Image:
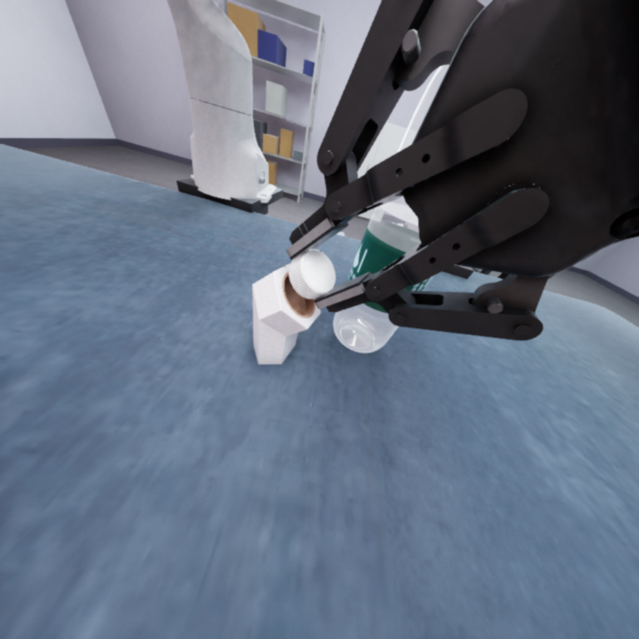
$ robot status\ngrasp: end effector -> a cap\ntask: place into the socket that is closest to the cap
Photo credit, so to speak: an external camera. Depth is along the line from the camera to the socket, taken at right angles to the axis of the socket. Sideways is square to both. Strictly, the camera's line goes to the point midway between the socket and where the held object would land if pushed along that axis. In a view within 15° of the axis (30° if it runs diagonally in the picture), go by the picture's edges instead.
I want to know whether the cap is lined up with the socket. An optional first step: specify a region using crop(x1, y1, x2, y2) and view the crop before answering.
crop(230, 210, 360, 340)
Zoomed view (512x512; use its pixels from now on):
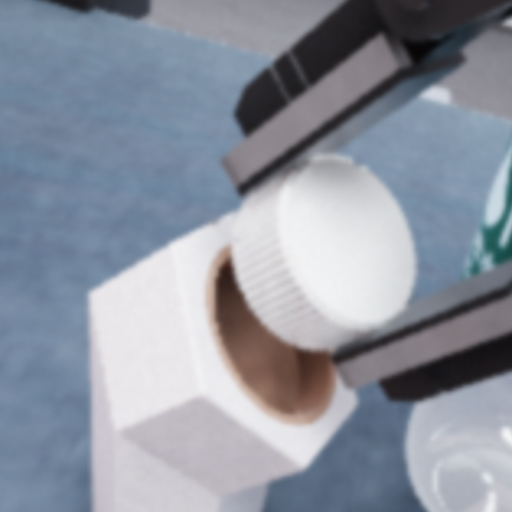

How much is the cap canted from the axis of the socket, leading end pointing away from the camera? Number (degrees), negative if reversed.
16

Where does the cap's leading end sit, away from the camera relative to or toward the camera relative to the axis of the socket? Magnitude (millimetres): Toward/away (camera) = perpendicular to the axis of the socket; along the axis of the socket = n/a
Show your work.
Leading end at [304, 267], socket at [277, 332]
Gap along the axis ≈ 11.8 mm
Pushed straight in, it lands at [256, 291]
Its miss has a component of 0.5 px toward the camera
Scale that way ≈ 3.0 px/mm
Offset = 0.5 / 3.0 = 0.2 mm
=> Toward, 0.2 mm

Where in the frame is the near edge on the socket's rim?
[229, 358]

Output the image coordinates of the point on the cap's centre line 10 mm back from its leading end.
[340, 248]

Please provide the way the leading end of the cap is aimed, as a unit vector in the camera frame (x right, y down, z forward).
[-0.65, 0.15, 0.74]

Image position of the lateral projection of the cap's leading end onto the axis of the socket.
[325, 310]
